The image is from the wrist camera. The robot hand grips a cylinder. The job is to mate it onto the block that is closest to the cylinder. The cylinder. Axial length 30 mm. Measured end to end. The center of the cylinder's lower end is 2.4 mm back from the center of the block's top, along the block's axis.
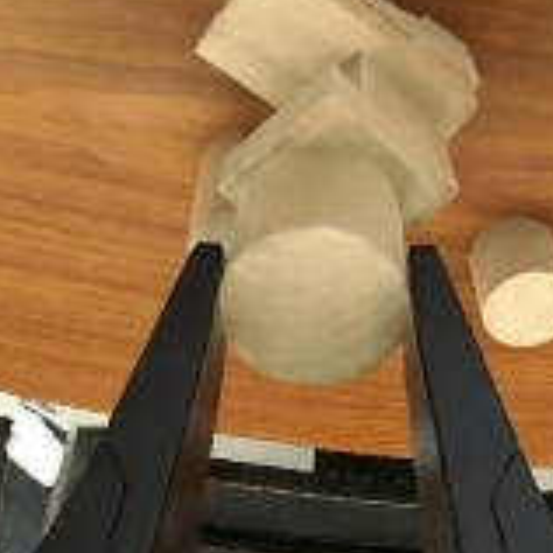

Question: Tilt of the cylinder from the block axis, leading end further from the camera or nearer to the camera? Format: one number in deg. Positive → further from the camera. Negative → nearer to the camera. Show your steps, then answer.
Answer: If it were straight, the cylinder would be seen about 32° from end-on
It's seen about 28° from end-on
Its back end leans 32 - 28 = 4° nearer to the camera, so its leading end points further from the camera
So: 4

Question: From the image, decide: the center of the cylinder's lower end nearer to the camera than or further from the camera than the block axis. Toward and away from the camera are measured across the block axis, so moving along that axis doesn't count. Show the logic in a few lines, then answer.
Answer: Leading end at [319, 217], block at [328, 197]
Gap along the axis ≈ 2.4 mm
Pushed straight on, it lands at [319, 210]
Its miss has a component of 13.6 px further from the camera
Scale that way ≈ 4.65 px/mm
Offset = 13.6 / 4.65 = 2.9 mm
So: further

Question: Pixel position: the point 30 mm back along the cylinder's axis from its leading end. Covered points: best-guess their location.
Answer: [315, 311]

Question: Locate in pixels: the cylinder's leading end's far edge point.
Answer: [316, 284]

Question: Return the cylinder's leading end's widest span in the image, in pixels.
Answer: 159 px

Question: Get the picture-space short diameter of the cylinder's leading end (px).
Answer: 139 px

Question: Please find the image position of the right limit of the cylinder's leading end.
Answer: [399, 220]

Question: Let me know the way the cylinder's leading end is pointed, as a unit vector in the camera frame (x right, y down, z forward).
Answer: [0.05, -0.36, 0.93]
